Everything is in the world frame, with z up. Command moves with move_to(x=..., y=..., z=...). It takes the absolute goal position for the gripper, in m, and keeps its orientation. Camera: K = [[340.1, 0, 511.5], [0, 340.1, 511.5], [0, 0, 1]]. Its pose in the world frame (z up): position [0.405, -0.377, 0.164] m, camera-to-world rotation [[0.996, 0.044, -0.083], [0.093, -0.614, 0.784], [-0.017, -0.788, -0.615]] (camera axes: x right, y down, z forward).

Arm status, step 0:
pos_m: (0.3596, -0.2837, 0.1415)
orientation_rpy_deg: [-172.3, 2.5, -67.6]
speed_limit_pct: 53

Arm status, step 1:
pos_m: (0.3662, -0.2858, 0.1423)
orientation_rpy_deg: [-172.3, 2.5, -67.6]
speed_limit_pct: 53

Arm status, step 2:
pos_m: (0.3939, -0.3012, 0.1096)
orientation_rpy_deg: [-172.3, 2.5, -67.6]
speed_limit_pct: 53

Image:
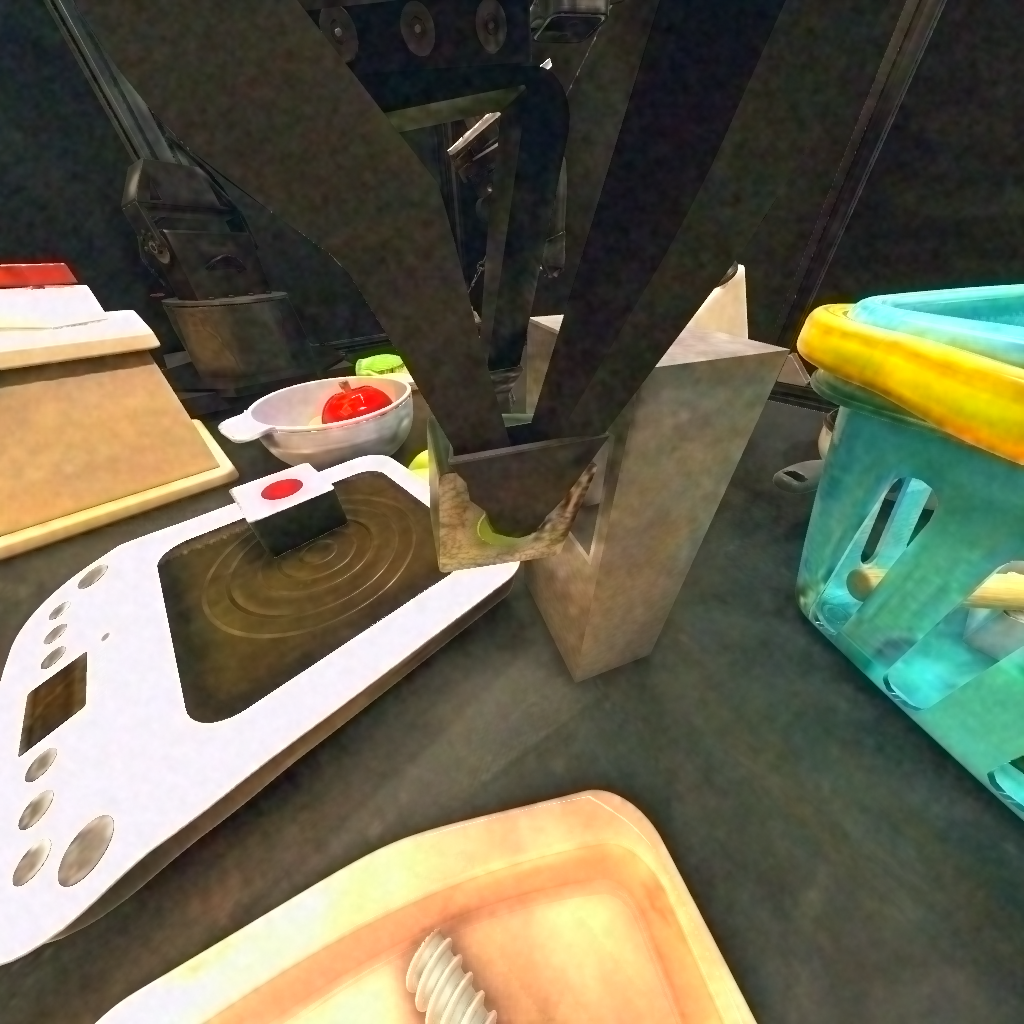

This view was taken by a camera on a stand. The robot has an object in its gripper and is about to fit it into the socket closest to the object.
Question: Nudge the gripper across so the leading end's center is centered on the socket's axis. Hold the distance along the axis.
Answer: move_to(x=0.3939, y=-0.3012, z=0.1095)
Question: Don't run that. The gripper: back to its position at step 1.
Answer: move_to(x=0.3662, y=-0.2858, z=0.1423)
